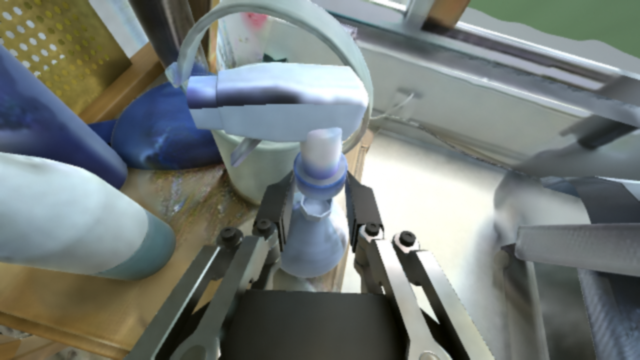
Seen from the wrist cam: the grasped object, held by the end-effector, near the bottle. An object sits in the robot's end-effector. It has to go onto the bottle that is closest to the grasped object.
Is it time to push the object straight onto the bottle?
Not yet. Tilt the object's rear end 7 degrees right, pivoting on its lower end. Shift the object 2.7 mm right. Then push it straight on.
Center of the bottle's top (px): (317, 201)
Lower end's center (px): (320, 178)
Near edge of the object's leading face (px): (313, 199)
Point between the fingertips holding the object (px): (320, 169)
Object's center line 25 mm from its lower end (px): (320, 154)
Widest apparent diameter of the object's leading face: 49 px
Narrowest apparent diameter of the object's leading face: 42 px
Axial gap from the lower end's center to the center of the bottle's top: 36.6 mm
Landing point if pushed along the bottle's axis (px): (314, 200)
